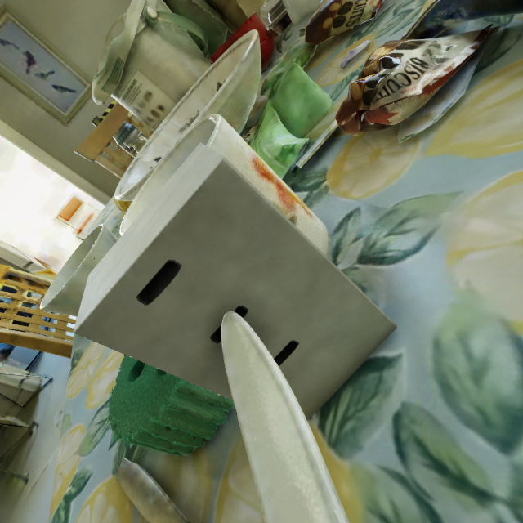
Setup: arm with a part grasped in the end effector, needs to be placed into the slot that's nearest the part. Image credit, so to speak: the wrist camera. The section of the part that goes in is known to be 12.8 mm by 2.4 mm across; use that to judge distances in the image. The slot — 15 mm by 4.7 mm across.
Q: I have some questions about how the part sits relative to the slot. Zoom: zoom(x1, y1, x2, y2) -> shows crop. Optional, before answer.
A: zoom(130, 220, 340, 430)
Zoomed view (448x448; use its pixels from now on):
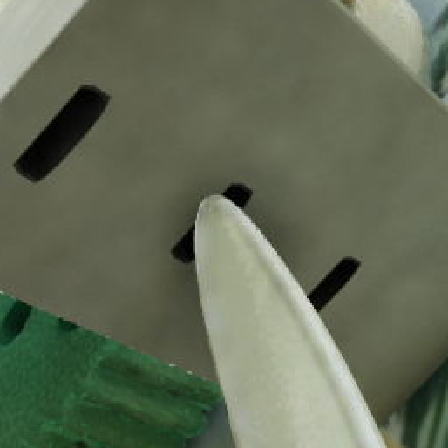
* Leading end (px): [207, 199]
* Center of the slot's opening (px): [212, 223]
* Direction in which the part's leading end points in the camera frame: [-0.32, -0.45, 0.84]
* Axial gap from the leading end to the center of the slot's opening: 2.5 mm
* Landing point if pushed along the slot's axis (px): [203, 190]
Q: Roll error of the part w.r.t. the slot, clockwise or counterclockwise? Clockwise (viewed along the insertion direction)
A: Clockwise
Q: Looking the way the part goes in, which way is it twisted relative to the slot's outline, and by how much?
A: Clockwise, 6°
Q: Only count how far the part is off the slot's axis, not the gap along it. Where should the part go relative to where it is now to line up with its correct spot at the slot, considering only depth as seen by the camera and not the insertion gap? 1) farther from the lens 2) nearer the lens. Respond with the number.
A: 1
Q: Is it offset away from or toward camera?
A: Toward
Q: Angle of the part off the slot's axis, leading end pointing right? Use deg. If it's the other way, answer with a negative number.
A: 1
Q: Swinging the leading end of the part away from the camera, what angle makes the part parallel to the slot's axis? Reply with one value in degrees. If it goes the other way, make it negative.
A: 1
